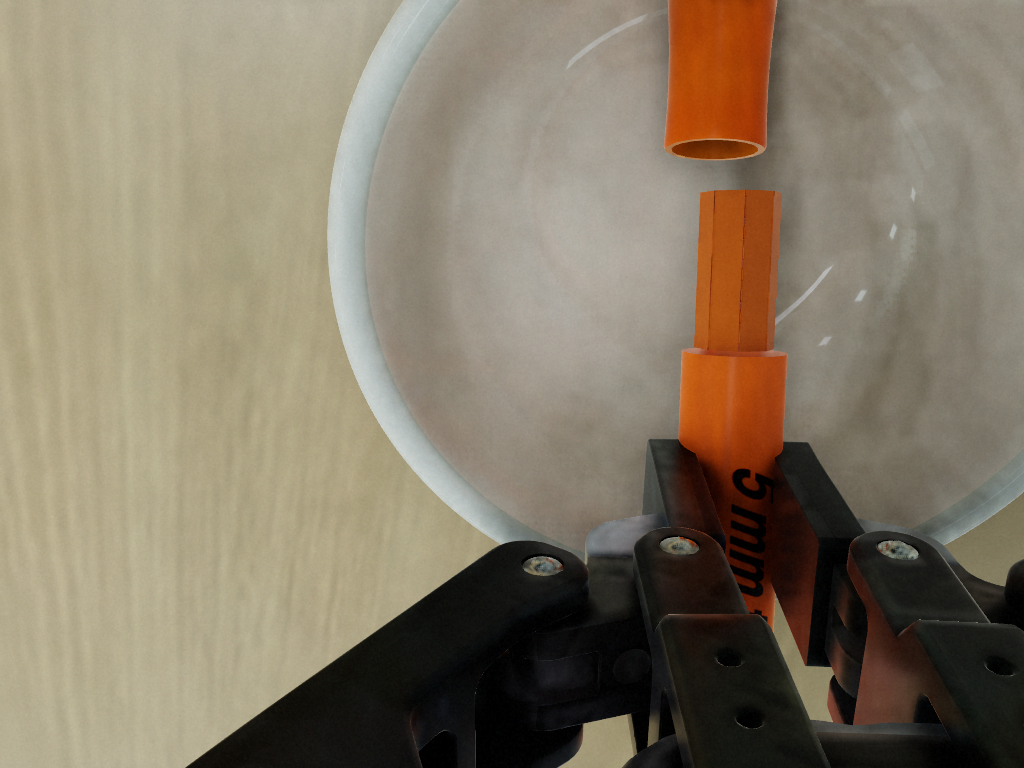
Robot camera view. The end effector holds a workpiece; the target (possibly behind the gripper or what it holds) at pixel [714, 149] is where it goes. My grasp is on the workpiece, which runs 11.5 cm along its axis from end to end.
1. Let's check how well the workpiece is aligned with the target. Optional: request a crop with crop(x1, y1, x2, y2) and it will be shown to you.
crop(600, 50, 1000, 450)
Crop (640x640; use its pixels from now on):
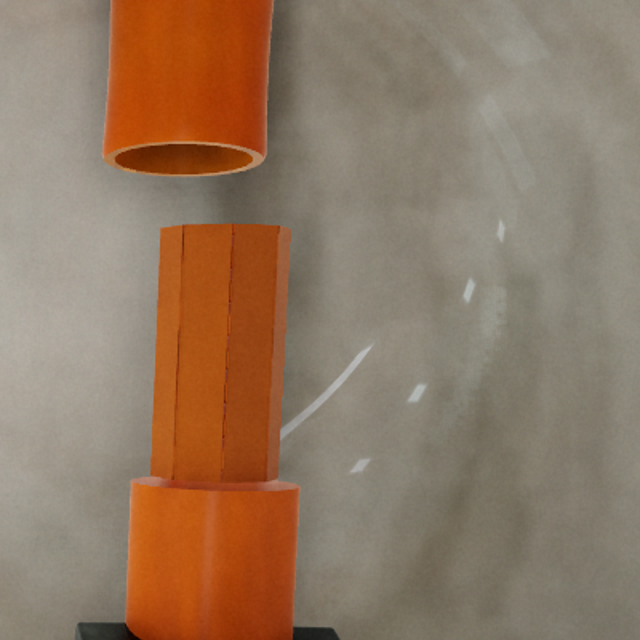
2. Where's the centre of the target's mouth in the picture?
[183, 159]
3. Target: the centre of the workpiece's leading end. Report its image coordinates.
[225, 228]
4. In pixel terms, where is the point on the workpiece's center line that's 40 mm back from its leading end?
[208, 601]
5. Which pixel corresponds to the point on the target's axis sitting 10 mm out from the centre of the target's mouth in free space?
[178, 251]
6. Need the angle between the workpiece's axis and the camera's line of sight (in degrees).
86°
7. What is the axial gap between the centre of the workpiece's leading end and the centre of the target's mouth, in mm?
8.4 mm
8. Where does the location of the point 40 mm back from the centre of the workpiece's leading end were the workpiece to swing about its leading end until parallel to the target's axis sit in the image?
[205, 605]
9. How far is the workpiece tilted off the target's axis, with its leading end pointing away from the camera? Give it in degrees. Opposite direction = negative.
-6
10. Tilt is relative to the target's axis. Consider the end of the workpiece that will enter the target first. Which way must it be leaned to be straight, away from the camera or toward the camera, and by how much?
Away from the camera, 6°
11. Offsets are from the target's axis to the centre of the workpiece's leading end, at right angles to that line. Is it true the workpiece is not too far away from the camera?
Yes
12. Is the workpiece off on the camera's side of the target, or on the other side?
the camera's side
